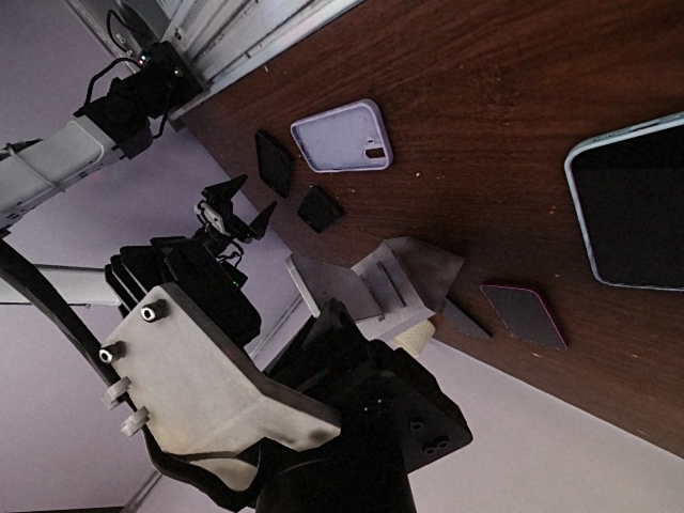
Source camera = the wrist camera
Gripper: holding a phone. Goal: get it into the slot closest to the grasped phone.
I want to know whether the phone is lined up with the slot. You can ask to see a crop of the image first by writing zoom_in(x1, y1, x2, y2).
zoom_in(250, 200, 410, 360)
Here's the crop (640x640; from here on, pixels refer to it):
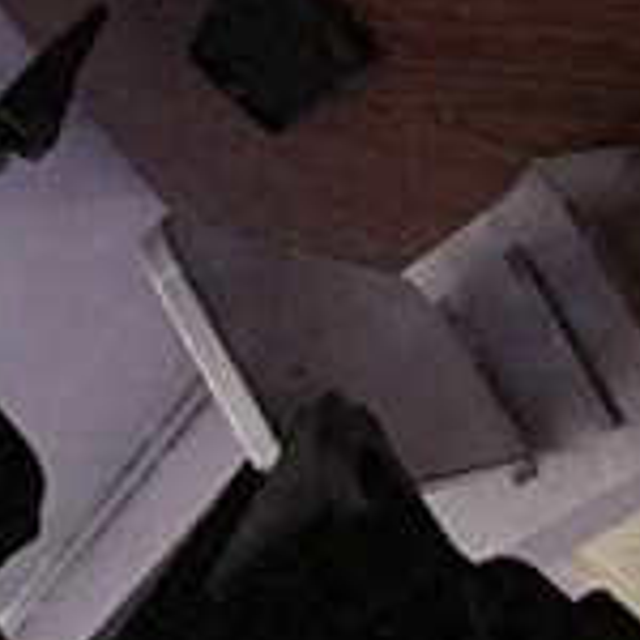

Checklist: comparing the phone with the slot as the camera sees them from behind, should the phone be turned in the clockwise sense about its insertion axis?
Yes

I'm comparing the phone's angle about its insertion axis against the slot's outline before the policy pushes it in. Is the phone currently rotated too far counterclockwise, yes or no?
Yes.

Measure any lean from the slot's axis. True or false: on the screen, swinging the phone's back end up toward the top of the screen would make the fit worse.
False

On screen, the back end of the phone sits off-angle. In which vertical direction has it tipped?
Down

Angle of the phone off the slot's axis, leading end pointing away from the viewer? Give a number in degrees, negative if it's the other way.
13

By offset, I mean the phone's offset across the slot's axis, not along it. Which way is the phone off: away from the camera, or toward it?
away

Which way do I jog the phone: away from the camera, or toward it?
toward
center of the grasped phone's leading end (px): (465, 370)
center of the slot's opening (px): (480, 384)
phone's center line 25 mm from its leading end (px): (439, 369)
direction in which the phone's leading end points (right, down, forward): [0.42, 0.16, 0.89]

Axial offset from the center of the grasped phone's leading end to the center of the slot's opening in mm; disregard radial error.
Can't tell exactly at this size: probably 0 to 30 mm. A closer look would help.
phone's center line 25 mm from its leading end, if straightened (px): (427, 353)
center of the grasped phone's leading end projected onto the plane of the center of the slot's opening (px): (475, 375)
